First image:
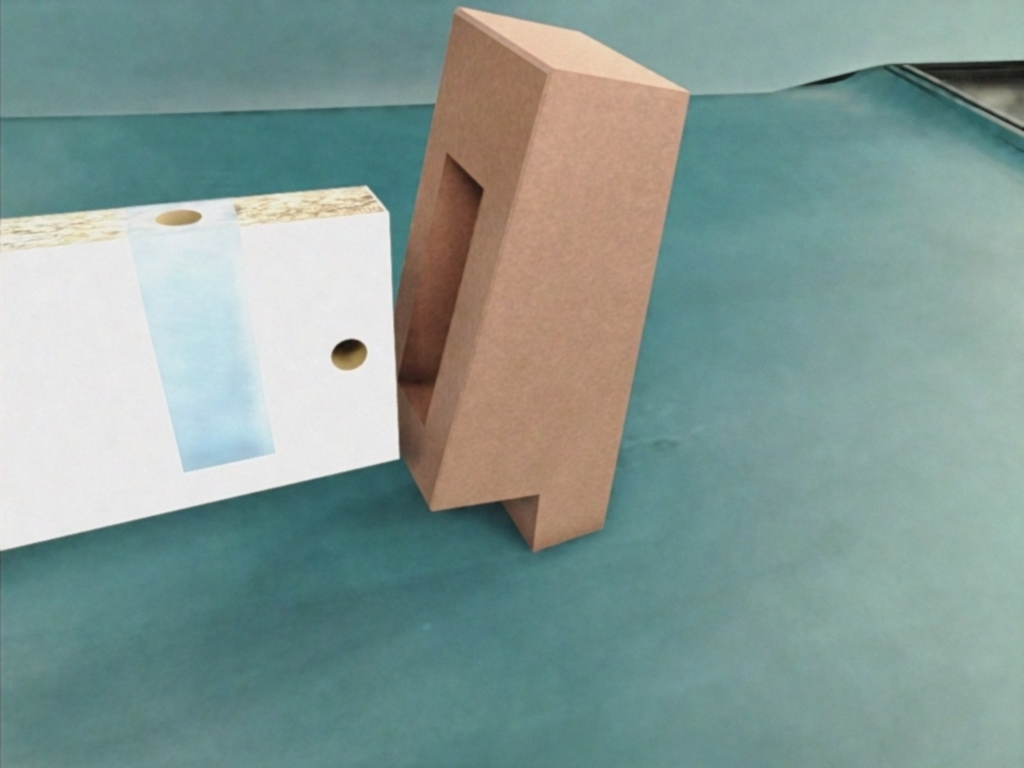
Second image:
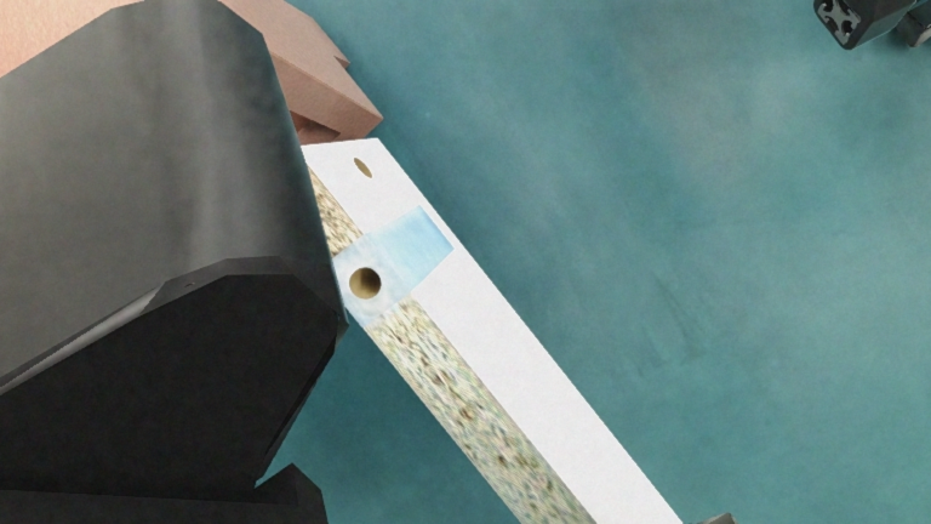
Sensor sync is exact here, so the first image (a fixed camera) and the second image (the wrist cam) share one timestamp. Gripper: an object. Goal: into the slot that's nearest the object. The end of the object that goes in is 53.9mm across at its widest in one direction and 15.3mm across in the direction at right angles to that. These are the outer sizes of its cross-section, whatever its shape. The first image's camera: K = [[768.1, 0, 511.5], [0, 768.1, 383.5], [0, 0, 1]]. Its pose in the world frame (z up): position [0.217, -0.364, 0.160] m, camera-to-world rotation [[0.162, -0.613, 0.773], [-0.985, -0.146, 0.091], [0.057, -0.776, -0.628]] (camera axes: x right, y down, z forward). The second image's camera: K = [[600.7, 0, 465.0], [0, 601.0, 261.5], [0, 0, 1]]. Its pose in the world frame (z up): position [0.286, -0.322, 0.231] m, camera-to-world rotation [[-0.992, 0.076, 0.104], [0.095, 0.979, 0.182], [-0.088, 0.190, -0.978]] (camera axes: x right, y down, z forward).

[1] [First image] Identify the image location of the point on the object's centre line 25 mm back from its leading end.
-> (255, 350)

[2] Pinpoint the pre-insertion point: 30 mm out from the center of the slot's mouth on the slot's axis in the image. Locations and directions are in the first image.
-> (292, 297)

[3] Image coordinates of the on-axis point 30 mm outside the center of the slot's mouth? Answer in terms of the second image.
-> (338, 221)

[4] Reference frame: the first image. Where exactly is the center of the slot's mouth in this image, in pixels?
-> (435, 297)

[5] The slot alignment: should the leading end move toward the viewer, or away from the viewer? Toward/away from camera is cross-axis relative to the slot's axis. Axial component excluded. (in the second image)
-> toward

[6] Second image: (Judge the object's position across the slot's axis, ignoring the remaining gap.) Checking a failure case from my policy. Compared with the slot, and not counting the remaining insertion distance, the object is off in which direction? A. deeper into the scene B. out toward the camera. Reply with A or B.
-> A

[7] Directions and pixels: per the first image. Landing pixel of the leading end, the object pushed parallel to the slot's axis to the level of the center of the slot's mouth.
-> (441, 327)

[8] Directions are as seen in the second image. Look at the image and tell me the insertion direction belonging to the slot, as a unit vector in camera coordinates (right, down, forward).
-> [-0.62, -0.77, 0.13]

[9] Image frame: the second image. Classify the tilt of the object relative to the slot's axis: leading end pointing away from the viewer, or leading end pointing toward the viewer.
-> toward

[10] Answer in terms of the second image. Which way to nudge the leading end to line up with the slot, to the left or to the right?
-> left

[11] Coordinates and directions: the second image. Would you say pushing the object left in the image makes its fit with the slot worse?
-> No

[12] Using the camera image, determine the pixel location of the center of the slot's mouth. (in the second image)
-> (271, 135)

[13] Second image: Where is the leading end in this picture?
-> (322, 159)

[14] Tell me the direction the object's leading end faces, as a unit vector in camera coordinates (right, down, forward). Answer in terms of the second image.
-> [-0.62, -0.78, -0.06]

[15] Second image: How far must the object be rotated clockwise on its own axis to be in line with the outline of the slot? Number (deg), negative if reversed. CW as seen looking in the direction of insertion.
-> +7

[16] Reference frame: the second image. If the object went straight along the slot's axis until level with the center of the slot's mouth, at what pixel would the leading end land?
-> (294, 123)

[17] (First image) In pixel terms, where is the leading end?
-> (383, 329)

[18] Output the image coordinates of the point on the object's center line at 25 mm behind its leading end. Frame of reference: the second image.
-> (380, 232)

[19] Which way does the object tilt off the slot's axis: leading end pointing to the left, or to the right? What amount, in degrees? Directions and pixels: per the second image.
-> left, 1°

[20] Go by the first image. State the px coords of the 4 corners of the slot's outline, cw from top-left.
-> (446, 151), (484, 188), (424, 427), (397, 380)

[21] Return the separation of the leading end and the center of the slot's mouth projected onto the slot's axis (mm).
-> 12.8 mm

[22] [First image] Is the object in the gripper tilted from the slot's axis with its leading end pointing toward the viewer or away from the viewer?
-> toward

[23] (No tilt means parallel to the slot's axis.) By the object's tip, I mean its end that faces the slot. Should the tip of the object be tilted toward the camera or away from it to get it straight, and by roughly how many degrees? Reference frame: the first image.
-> Away from the camera, 8°
